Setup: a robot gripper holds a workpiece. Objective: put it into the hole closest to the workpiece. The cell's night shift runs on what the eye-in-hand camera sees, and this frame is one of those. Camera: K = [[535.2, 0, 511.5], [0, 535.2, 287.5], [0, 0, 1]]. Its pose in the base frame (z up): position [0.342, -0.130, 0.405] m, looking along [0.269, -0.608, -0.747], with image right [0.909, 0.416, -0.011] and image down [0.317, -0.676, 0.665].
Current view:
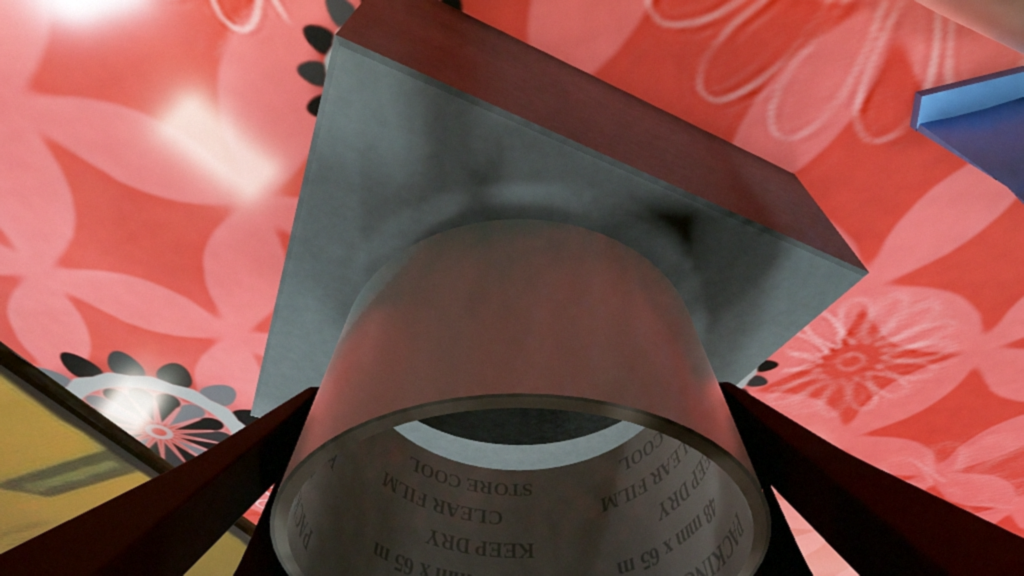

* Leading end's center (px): (518,371)
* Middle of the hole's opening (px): (518,356)
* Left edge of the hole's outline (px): (358,356)
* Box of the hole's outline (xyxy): [356, 225, 682, 444]
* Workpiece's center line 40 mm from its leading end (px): (519,532)
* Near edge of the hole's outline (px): (519,223)
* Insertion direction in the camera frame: [0.01, -0.66, 0.75]
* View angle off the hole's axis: 49 degrees
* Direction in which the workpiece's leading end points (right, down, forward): [0.01, -0.59, 0.81]
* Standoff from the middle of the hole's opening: 10.9 mm
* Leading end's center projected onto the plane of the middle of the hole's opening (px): (518,338)
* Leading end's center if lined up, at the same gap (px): (518,390)
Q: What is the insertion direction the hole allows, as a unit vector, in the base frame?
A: [0.00, 0.00, -1.00]
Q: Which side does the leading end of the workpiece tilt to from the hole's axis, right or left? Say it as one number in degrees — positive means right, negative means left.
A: 0
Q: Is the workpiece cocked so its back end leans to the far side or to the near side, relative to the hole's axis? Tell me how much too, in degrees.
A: Near side, 6 degrees
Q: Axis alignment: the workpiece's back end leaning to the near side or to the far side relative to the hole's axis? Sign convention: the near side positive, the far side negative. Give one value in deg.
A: 6
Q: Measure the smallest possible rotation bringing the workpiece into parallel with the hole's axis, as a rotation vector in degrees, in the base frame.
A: [5, 2, 0]
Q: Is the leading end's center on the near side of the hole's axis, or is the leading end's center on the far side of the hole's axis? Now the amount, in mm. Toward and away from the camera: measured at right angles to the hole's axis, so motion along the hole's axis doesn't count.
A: Near side, 7.0 mm
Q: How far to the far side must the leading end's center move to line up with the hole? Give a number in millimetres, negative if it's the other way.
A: 7.0
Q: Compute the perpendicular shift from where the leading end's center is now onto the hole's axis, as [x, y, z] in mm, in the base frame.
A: [3.0, -6.3, 0.0]
